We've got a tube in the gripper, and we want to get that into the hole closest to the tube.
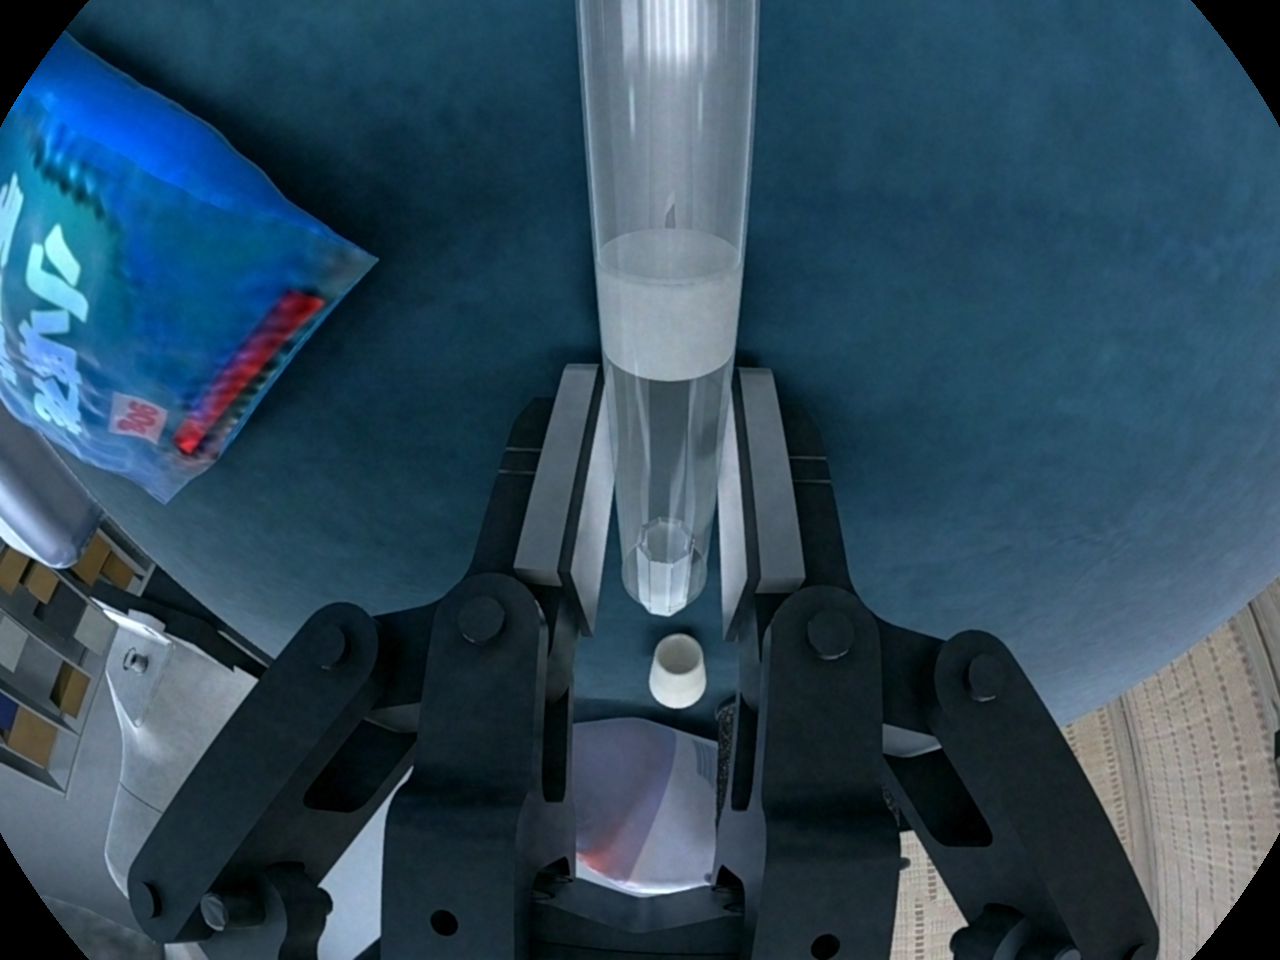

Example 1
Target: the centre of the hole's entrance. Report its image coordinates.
[678, 654]

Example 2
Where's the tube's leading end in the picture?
[663, 594]

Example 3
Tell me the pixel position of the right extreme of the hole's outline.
[700, 654]

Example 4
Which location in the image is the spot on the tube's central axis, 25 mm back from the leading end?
[665, 537]

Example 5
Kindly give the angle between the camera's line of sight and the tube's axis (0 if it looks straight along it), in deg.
28

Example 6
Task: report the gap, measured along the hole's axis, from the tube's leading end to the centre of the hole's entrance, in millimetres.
34.3

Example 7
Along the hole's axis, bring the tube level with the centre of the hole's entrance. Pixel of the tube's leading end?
[665, 647]

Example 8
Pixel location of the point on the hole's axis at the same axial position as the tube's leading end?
[680, 602]

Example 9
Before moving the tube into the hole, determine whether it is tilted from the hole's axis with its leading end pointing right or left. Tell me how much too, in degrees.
1° left

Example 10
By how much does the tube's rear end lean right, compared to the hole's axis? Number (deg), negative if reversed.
1

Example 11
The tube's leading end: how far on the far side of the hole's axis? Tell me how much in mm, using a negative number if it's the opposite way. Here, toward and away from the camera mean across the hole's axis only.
2.4

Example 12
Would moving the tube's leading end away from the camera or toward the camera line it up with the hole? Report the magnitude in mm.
2.4 mm toward

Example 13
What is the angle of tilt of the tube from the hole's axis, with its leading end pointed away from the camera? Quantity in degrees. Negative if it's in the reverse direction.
1
